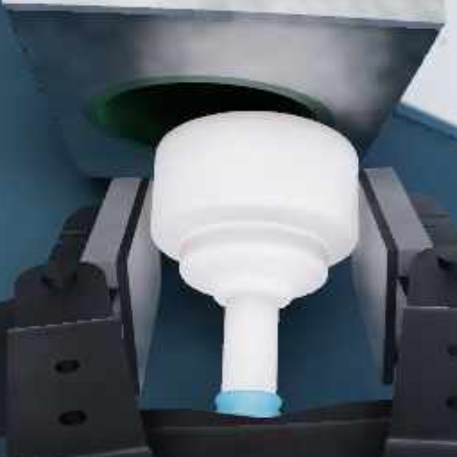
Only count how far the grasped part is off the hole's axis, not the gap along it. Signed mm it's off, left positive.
-8.5 mm
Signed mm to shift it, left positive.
8.5 mm
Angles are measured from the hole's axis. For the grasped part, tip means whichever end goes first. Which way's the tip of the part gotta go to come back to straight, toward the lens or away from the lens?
Toward
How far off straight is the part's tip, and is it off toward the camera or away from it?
11°, away from the camera
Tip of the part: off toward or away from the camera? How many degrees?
Away, 11°
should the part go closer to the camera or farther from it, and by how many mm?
closer to the camera, 6.0 mm
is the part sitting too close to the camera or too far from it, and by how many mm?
too far from the camera, 6.0 mm
